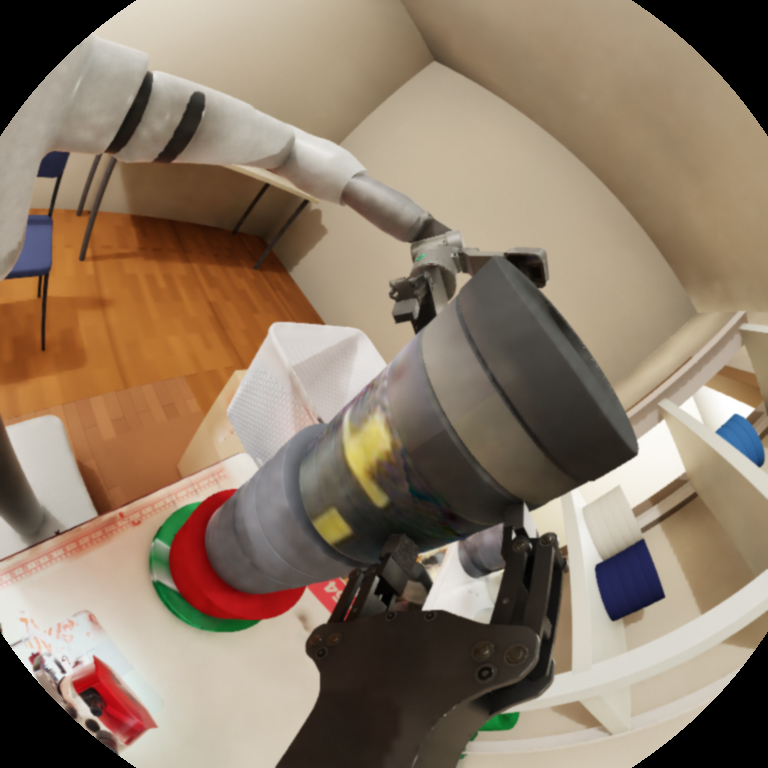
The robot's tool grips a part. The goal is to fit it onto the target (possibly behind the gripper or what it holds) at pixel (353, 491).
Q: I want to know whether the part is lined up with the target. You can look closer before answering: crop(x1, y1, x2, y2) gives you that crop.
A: crop(180, 260, 630, 710)
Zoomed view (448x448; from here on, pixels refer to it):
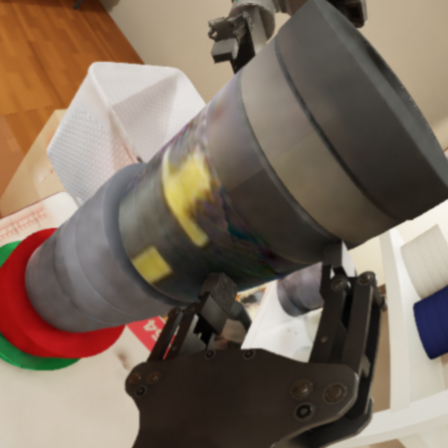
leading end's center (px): [187, 229]
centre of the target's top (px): [172, 230]
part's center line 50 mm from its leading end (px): [229, 203]
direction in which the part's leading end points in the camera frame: [-0.58, 0.56, 0.59]
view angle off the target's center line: 47.8°
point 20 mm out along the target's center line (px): [189, 220]
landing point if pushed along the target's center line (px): [174, 236]
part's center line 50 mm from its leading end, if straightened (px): [236, 200]
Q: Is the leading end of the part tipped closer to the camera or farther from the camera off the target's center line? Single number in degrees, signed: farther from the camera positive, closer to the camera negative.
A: 10.4
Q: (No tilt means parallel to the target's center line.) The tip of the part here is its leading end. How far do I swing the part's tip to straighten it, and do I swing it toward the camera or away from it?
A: 10.4°, toward the camera
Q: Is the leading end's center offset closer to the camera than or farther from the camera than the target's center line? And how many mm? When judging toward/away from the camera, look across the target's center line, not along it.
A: closer, 1.7 mm
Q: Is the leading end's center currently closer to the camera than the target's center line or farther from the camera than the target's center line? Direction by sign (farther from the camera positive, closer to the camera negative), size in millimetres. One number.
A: -1.7
